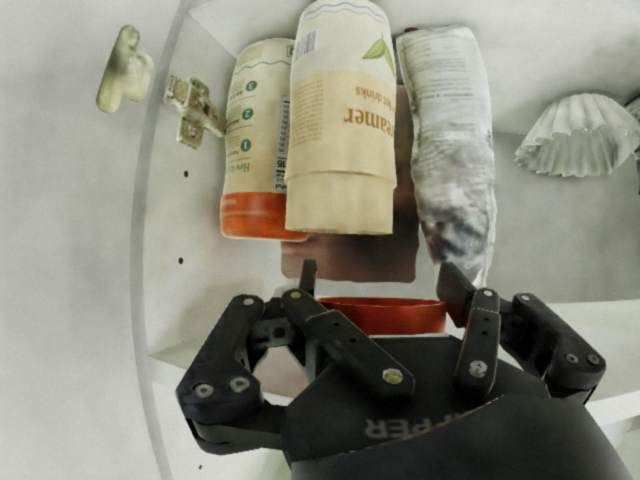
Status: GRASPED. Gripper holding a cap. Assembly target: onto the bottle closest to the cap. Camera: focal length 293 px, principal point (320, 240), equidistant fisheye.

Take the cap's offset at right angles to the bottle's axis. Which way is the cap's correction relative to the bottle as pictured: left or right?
Left

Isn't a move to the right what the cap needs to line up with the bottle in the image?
No

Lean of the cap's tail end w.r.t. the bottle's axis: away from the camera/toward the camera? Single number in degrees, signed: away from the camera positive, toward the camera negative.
-7

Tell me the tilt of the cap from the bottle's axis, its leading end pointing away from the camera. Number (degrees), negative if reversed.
7
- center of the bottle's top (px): (339, 231)
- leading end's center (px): (380, 300)
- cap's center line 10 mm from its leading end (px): (379, 318)
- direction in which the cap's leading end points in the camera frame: [0.04, -0.99, 0.14]
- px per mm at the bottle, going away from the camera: 0.1
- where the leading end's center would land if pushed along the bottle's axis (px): (384, 231)
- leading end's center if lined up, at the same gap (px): (336, 291)
